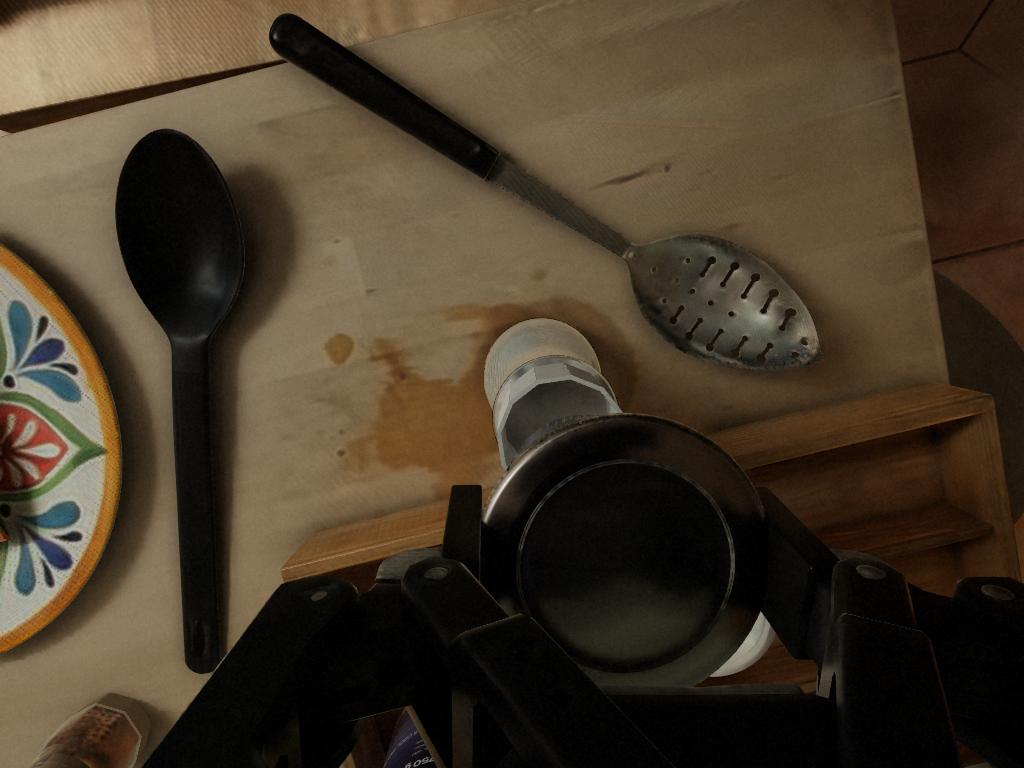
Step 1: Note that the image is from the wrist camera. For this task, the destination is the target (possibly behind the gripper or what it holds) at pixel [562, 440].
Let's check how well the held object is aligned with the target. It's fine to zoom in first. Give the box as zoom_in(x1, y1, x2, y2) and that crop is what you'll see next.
zoom_in(380, 300, 720, 640)
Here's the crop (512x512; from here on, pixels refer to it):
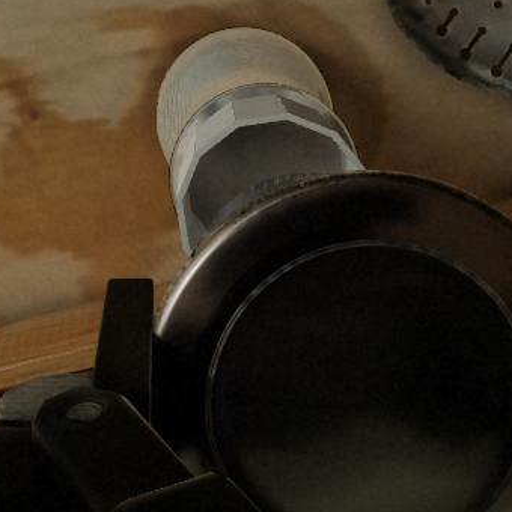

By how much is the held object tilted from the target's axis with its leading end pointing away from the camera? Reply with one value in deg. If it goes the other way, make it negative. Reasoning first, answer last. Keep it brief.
Leading end at (305, 289)
50 mm back along its center line: (354, 374)
If it were straight, that would be at (338, 389)
The difference has a component of 9.4 px nearer to the camera
At about 6.28 px/mm, that's 9.4 / 6.28 = 1.5 mm
Its tail end leans asin(1.5 / 50) = 2° that way, so its leading end points further from the camera
Answer: 2

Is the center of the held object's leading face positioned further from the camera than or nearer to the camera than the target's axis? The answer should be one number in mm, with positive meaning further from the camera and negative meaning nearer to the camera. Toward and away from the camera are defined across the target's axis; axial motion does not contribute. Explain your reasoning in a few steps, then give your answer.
Leading end at (305, 289), target at (275, 211)
Gap along the axis ≈ 10.6 mm
Pushed straight on, it lands at (300, 274)
Its miss has a component of 67.5 px further from the camera
Scale that way ≈ 4.62 px/mm
Offset = 67.5 / 4.62 = 14.6 mm
Answer: 14.6

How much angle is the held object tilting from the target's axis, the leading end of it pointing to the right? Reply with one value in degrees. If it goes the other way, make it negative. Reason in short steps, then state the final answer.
Leading end at (305, 289)
50 mm back along its center line: (354, 374)
If it were straight, that would be at (338, 389)
The difference has a component of 19.6 px to the right
At about 6.6 px/mm, that's 19.6 / 6.6 = 3.0 mm
Its tail end leans asin(3.0 / 50) = 3° that way, so its leading end points to the left
Answer: -3

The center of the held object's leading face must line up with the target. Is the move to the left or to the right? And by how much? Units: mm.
1.1 mm left

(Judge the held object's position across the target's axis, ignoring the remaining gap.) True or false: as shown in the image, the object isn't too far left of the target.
True
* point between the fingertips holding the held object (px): (336, 320)
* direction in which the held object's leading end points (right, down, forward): [-0.04, -0.10, 0.99]
